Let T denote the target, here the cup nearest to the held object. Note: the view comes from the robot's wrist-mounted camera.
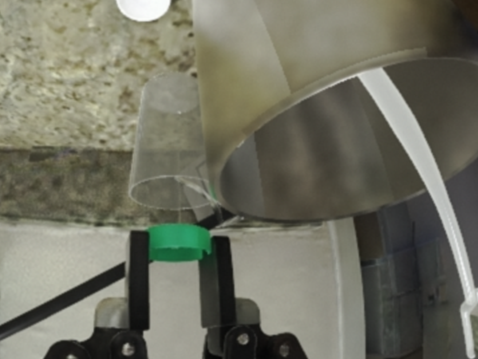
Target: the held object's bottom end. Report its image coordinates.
(175, 234)
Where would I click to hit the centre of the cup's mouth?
(174, 195)
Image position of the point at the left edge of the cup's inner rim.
(131, 195)
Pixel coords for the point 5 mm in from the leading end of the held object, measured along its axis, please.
(175, 245)
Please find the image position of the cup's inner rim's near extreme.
(174, 176)
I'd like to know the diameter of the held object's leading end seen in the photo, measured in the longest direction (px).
70
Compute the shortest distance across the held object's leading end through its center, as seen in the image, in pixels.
20
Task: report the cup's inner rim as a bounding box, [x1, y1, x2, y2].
[130, 177, 219, 209]
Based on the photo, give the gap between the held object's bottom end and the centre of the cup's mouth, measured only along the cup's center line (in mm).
30.0
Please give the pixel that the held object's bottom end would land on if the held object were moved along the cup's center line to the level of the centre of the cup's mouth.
(175, 171)
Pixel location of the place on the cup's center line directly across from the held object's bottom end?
(174, 247)
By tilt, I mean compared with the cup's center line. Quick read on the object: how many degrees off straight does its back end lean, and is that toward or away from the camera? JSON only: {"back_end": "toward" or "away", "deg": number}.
{"back_end": "toward", "deg": 4}
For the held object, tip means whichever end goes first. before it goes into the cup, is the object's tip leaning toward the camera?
no
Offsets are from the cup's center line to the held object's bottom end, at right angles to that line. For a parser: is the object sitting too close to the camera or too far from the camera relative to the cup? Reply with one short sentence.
It is too close to the camera.
